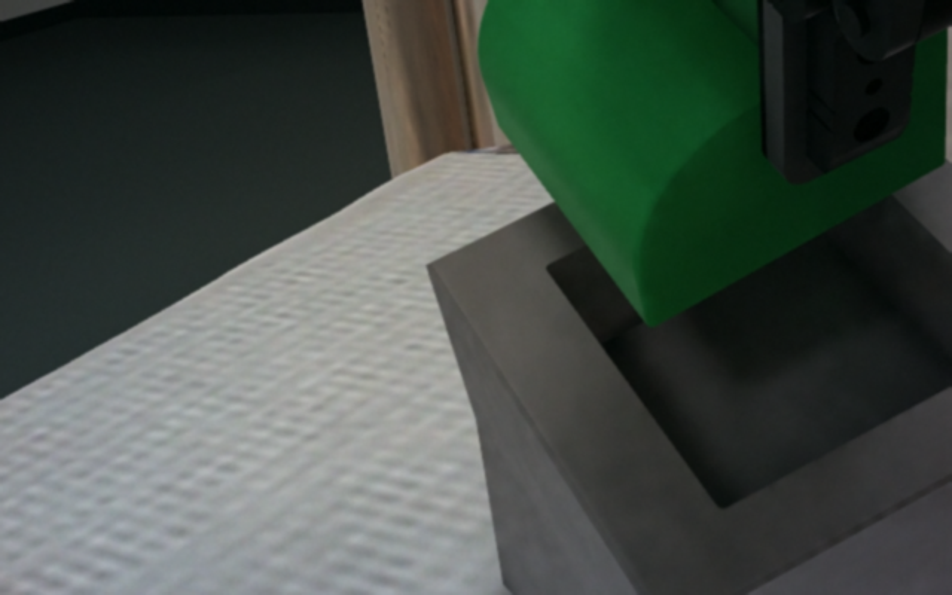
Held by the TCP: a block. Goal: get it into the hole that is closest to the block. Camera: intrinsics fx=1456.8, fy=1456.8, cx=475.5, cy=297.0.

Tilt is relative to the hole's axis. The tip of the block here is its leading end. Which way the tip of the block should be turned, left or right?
It should be turned to the left.

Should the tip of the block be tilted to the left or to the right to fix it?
The tip should be tilted to the left.

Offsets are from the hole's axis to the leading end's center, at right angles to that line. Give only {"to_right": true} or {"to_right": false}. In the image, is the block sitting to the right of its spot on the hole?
{"to_right": false}

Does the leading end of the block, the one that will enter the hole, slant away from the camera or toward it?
away

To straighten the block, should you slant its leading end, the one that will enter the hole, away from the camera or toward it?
toward

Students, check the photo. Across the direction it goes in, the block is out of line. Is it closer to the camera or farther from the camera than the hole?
Farther
